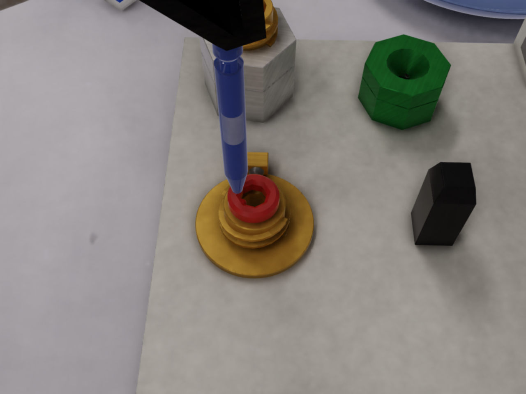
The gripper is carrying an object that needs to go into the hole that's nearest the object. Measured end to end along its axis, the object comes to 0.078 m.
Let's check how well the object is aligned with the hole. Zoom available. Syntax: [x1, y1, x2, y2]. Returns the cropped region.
[190, 130, 300, 240]
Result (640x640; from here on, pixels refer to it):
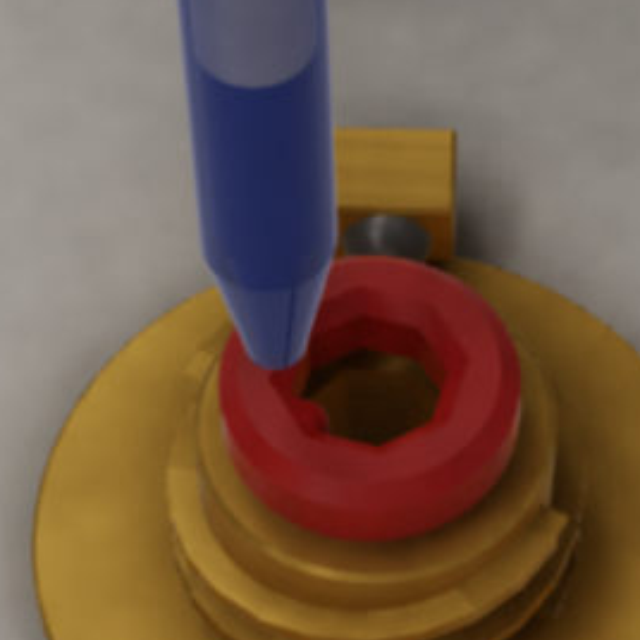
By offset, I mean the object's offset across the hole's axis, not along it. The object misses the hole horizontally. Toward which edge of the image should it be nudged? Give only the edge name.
right
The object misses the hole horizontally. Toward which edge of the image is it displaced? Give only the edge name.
left
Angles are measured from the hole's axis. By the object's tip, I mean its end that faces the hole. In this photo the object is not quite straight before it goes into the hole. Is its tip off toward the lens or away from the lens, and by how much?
Toward the lens, 1.6°
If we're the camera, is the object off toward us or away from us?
toward us
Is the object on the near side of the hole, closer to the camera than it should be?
Yes
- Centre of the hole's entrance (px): [369, 369]
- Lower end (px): [276, 347]
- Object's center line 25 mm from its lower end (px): [257, 74]
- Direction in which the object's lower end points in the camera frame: [0.00, 0.56, 0.83]
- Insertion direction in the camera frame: [0.00, 0.54, 0.84]
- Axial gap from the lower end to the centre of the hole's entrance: 3.8 mm
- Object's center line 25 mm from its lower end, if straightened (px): [259, 84]
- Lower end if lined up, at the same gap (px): [368, 334]
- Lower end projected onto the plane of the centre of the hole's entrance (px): [278, 382]
